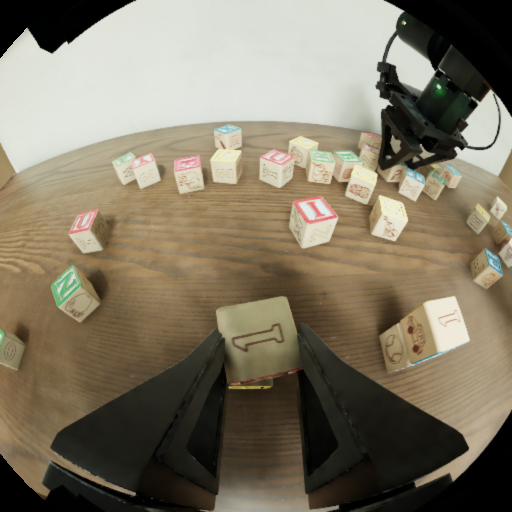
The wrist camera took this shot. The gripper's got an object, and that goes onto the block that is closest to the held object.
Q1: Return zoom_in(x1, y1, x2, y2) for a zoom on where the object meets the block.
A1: zoom_in(180, 280, 320, 420)
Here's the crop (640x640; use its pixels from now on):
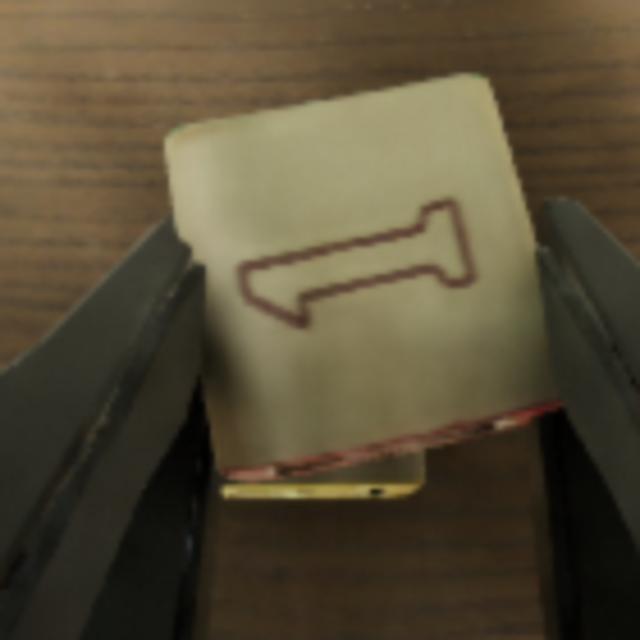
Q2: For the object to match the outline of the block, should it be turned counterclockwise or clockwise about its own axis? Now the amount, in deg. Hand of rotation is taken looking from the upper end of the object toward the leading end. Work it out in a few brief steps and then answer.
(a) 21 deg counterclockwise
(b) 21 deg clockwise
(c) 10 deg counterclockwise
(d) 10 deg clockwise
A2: Across its leading end, its midline runs from [224, 349] to [483, 297]
Matched to the block, that would run from [222, 326] to [487, 319]
So it's rolled about 10° counterclockwise
Final answer: d
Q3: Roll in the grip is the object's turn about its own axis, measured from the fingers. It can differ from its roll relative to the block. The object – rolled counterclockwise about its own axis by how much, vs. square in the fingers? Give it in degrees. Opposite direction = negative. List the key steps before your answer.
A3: Across its leading end, its midline runs from [224, 349] to [483, 297]
Square in the fingers, that would run from [222, 322] to [487, 324]
So it's rolled about 12° counterclockwise
Final answer: 12
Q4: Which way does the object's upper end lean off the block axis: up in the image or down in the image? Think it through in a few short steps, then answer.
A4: Leading end at [355, 325]
30 mm back along its center line: [364, 263]
If it were straight, that would be at [362, 250]
The difference has a component of 12.7 px down in the image
At about 11.54 px/mm, that's 12.7 / 11.54 = 1.1 mm
Its upper end leans asin(1.1 / 30) = 2° that way, so its leading end points up in the image
Final answer: down
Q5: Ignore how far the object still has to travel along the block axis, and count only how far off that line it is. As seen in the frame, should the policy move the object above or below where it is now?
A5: Below
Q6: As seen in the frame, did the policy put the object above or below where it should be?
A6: Above
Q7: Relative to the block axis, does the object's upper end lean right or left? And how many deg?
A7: 0 deg
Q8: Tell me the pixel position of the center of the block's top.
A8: [290, 360]
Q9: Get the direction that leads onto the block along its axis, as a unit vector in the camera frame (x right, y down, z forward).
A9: [-0.01, 0.60, 0.80]
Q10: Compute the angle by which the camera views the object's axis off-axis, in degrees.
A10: 10 deg
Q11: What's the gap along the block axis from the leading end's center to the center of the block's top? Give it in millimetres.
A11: Hard to tell from nearly end-on: roughly 0 to 13 mm. A look from the side would settle it.
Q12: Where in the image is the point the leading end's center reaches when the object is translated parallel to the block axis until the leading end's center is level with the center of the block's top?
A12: [354, 339]
